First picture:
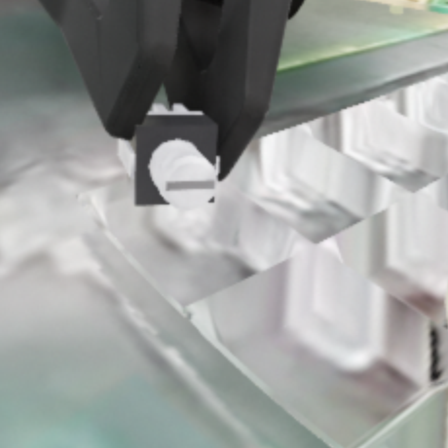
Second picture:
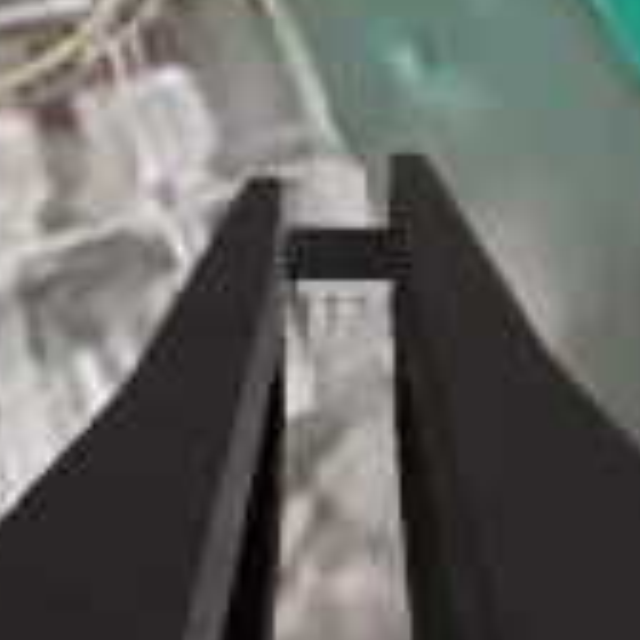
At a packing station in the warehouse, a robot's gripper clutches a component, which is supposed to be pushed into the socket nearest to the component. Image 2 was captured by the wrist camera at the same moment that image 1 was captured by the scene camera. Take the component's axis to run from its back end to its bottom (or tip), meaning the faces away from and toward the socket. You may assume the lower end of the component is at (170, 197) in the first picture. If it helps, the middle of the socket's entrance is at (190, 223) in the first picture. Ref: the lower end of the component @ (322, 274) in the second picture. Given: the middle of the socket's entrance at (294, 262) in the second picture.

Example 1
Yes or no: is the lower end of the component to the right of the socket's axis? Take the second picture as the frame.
yes

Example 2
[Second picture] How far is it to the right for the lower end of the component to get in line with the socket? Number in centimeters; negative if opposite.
-0.22

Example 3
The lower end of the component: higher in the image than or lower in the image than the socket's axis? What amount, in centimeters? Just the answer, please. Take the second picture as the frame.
lower, 0.19 cm

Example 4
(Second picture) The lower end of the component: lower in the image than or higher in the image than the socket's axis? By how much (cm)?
lower, 0.19 cm

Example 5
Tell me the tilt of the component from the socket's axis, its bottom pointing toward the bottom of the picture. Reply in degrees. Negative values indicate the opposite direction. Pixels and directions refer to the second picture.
-10.6
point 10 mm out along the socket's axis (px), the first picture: (192, 150)
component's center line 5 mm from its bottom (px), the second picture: (334, 263)
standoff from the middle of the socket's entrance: 0.27 cm
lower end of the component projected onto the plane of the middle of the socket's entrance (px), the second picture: (315, 284)
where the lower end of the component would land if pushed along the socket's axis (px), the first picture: (170, 215)

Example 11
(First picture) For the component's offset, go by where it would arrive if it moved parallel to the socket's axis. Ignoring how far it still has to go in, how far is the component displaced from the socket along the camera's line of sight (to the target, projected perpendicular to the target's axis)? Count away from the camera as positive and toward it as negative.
+1.5 mm

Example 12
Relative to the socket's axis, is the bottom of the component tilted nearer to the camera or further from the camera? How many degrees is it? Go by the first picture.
nearer, 10.9°

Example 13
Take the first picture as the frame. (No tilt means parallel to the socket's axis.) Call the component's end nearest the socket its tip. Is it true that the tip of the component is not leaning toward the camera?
No
